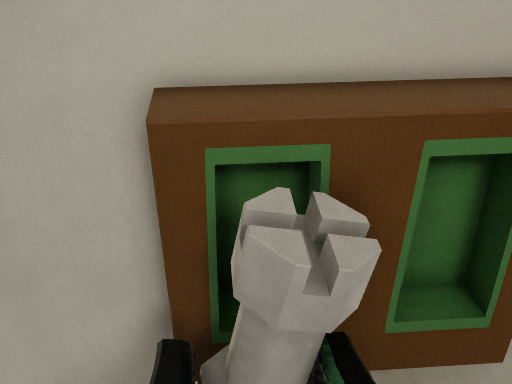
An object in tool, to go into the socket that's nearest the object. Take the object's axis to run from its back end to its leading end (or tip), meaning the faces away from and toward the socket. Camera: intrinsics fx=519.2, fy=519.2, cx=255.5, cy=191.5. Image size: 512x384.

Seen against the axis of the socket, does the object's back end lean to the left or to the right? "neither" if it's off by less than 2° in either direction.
neither
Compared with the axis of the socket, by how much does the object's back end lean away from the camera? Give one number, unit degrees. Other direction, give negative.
0
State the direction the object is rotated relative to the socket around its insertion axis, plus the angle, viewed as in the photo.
clockwise, 12°
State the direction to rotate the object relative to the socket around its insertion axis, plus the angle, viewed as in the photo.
counterclockwise, 12°
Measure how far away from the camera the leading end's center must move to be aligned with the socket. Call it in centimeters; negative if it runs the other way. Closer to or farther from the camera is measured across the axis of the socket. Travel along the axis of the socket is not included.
0.48
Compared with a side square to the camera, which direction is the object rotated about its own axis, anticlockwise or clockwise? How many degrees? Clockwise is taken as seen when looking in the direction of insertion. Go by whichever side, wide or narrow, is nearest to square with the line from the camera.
Clockwise, 20°
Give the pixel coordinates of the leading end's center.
(271, 286)
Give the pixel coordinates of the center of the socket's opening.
(267, 255)
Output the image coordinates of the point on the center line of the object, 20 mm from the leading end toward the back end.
(285, 373)
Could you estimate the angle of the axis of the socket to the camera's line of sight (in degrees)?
39°
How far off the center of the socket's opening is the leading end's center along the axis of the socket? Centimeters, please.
1.51 cm
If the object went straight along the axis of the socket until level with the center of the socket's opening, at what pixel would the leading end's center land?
(264, 238)
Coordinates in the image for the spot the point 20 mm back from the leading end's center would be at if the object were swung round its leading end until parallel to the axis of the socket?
(283, 373)
